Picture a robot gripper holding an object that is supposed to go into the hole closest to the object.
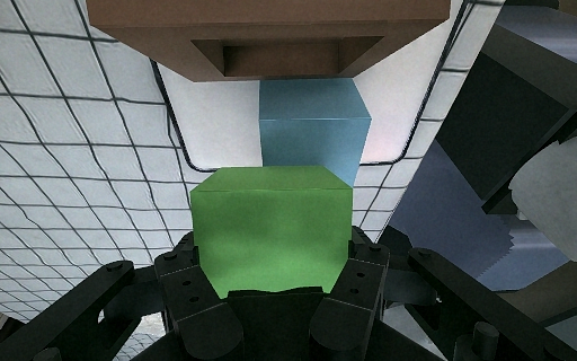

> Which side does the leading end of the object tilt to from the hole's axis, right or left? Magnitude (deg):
right, 1 deg

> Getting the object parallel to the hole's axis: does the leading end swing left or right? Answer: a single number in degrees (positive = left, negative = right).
1

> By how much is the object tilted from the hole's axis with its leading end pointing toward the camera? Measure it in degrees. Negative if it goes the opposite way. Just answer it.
0

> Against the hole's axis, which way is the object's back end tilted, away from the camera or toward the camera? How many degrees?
0 deg

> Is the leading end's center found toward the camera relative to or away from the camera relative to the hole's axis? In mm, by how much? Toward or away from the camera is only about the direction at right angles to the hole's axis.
Unclear from this view: somewhere between 6.0 mm toward and 4.0 mm away. A closer look or another angle would help.

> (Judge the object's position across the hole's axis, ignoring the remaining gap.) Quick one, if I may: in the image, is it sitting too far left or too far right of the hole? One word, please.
left

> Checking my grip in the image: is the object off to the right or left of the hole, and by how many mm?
Left, 9.2 mm
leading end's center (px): (272, 174)
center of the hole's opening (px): (285, 61)
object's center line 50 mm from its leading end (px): (275, 256)
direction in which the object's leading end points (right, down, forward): [-0.02, -0.98, -0.20]
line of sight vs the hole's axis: 77 deg
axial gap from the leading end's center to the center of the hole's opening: 59.4 mm
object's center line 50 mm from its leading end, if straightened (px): (276, 255)
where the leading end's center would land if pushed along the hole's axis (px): (267, 61)
